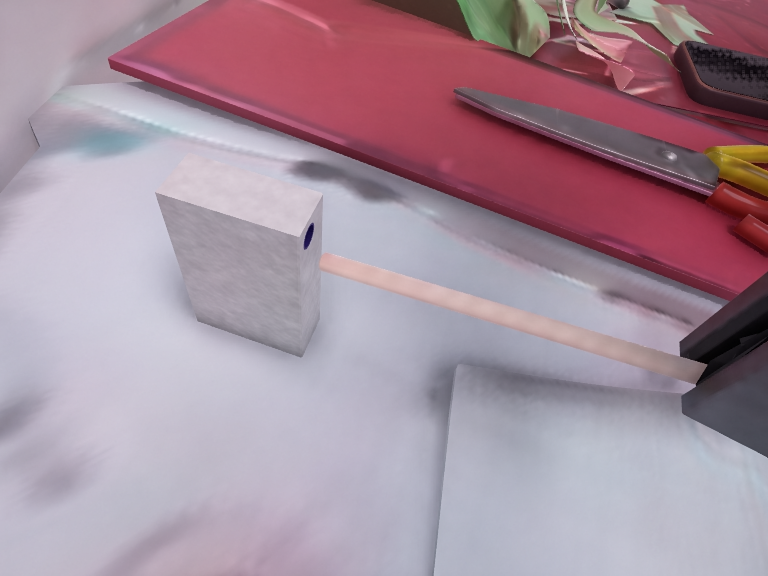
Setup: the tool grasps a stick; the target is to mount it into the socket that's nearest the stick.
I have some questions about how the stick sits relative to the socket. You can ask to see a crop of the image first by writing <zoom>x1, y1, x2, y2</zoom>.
<zoom>220, 130, 480, 390</zoom>
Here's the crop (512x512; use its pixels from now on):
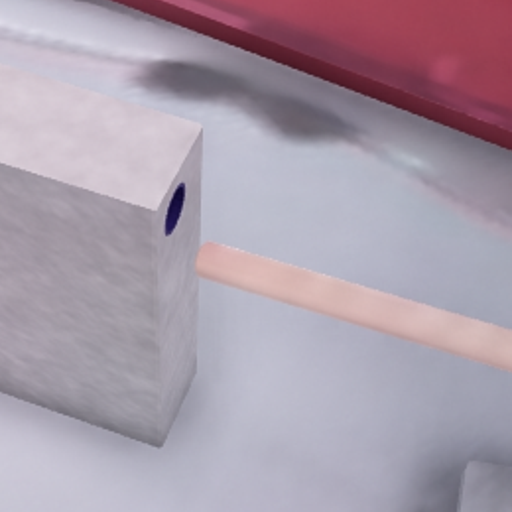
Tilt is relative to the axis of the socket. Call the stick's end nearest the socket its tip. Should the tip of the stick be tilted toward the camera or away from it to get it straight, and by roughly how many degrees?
Toward the camera, 8°
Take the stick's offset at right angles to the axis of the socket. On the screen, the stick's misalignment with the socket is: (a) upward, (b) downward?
(b) downward
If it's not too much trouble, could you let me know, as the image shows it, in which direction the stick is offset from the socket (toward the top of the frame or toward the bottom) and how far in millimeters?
Toward the bottom of the frame, 4.4 mm
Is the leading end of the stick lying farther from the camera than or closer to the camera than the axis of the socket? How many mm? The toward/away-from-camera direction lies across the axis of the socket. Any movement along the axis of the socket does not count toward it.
Closer, 8.3 mm
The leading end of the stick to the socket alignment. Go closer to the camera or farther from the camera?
Farther
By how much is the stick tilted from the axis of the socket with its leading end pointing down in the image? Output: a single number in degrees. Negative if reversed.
1
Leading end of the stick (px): (201, 258)
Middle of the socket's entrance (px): (175, 209)
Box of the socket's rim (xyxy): [166, 186, 183, 231]
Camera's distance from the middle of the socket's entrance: 12.2 cm
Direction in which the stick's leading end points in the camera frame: [-0.93, -0.28, 0.22]
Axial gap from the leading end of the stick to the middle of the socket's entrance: 6.5 mm
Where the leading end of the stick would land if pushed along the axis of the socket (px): (145, 240)
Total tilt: 8 degrees
